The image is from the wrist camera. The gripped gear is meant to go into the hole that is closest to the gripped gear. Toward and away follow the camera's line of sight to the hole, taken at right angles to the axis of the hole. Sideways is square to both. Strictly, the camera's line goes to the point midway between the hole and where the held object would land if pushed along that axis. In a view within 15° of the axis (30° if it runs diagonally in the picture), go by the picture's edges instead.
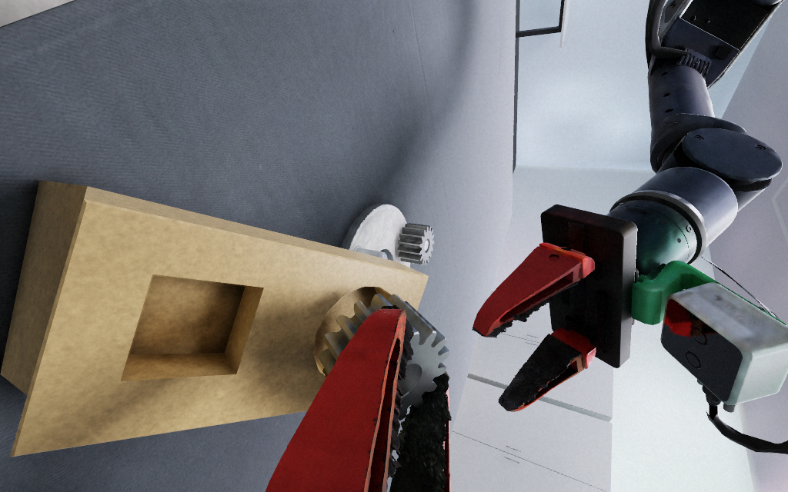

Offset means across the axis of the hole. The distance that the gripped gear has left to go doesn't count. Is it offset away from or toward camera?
Toward

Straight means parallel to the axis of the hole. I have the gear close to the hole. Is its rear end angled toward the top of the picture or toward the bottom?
Bottom

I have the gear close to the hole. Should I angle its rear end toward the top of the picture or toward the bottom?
Top

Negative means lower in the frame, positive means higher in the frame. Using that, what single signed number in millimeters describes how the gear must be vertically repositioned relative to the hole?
-0.8 mm
